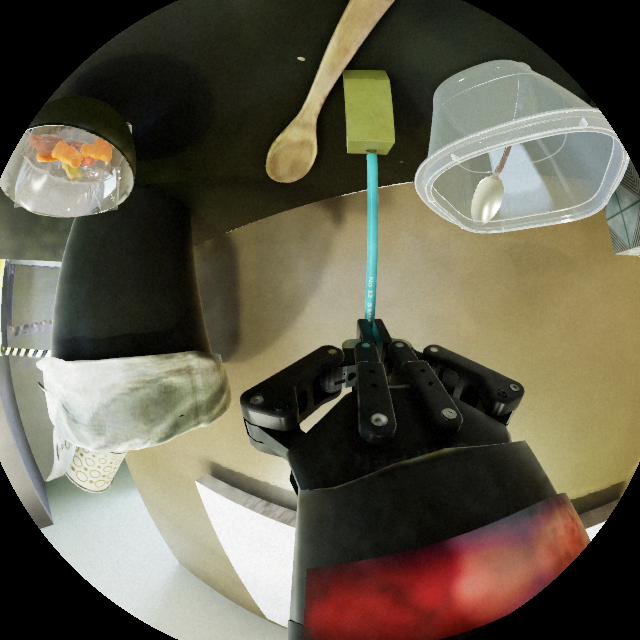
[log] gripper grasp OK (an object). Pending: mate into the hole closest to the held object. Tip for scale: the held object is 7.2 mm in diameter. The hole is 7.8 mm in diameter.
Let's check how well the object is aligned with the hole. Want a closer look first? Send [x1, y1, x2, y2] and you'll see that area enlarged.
[330, 100, 430, 200]
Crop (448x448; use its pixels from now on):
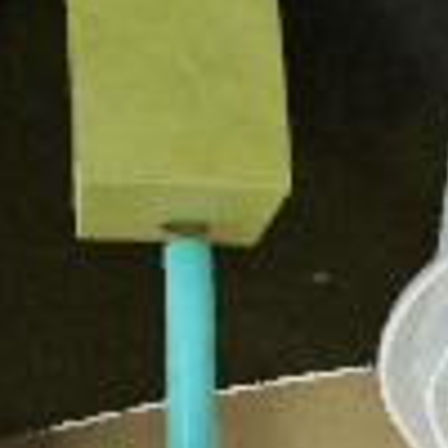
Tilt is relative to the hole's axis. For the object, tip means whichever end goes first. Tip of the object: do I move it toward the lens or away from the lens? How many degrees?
Toward the lens, 9°
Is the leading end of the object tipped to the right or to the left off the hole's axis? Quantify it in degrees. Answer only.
0 degrees
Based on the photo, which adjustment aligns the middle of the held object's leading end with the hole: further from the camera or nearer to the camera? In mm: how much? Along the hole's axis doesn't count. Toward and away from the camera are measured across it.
Unclear from this view: probably between 7.0 mm nearer and 4.0 mm further. I'd look again from closer, or from another side.
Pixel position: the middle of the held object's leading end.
(187, 244)
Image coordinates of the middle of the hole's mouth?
(186, 227)
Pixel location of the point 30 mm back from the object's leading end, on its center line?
(191, 417)
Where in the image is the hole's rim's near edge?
(185, 220)
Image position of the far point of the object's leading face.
(187, 253)
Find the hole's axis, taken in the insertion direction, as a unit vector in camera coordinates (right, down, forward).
[-0.02, -0.92, -0.39]
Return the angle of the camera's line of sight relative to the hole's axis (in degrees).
73 degrees
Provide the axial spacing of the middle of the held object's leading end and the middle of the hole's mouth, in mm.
3.8 mm
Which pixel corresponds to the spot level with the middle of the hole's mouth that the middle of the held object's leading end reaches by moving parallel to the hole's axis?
(186, 223)
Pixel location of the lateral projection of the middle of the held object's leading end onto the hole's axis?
(186, 248)
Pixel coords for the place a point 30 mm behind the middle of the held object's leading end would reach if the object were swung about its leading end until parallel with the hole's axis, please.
(191, 423)
